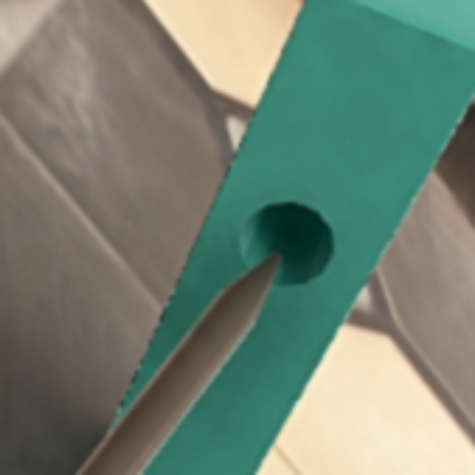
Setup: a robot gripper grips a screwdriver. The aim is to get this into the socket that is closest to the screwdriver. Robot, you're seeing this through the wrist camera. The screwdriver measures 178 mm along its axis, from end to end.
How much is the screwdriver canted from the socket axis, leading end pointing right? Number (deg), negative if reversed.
11
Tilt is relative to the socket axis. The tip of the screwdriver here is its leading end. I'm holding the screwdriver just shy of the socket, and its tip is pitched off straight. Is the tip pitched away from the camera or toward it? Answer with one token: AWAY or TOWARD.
TOWARD
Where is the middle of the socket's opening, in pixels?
(286, 245)
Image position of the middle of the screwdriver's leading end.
(276, 256)
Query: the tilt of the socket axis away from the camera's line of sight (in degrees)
29°
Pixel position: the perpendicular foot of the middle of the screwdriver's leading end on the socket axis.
(279, 262)
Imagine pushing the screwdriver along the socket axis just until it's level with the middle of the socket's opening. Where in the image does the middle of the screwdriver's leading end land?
(283, 239)
